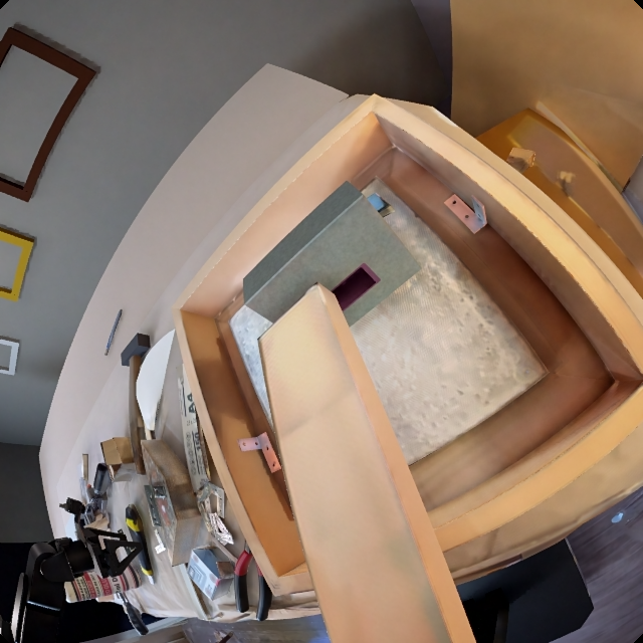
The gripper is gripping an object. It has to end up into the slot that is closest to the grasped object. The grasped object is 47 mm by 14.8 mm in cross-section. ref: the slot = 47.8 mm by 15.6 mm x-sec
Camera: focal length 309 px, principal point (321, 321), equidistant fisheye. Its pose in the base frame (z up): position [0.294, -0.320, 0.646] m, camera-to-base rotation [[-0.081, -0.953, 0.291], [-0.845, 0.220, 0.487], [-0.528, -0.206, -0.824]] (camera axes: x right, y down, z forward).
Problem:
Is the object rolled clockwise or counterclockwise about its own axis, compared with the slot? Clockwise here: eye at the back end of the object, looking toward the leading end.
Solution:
counterclockwise

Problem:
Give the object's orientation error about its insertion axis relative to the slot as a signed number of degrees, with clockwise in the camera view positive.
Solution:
-2°

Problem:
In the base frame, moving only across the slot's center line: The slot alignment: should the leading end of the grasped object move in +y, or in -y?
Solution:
-y

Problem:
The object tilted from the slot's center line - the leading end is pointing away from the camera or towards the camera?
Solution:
towards

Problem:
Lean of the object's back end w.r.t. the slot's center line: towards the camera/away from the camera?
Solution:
away

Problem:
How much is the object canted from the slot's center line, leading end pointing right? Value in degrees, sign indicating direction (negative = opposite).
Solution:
-1

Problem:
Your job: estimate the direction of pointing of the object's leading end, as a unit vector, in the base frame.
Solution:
[0.86, 0.41, -0.30]

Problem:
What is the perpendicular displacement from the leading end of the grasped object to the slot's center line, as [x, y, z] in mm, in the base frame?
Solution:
[2.1, -19.7, -17.9]

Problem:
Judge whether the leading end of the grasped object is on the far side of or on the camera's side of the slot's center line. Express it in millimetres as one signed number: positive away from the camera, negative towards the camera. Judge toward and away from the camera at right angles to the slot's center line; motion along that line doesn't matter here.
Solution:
-8.4

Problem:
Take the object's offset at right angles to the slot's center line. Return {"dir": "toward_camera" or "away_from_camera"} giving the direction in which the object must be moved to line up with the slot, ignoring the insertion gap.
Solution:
{"dir": "away_from_camera"}

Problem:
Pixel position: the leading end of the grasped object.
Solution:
(294, 317)

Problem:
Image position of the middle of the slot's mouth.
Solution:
(337, 301)

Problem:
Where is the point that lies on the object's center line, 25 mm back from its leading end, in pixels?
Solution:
(305, 351)

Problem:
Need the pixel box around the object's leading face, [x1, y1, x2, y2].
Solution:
[256, 281, 335, 347]

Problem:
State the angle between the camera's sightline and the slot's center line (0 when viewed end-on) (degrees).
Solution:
40

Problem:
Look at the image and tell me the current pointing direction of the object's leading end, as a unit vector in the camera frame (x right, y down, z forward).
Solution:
[-0.26, -0.67, 0.70]

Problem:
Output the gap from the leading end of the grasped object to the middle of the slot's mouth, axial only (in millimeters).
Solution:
10.4

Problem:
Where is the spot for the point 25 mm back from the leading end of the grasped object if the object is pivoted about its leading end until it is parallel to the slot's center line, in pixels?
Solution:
(303, 350)

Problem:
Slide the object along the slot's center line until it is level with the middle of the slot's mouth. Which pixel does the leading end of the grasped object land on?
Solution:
(291, 305)
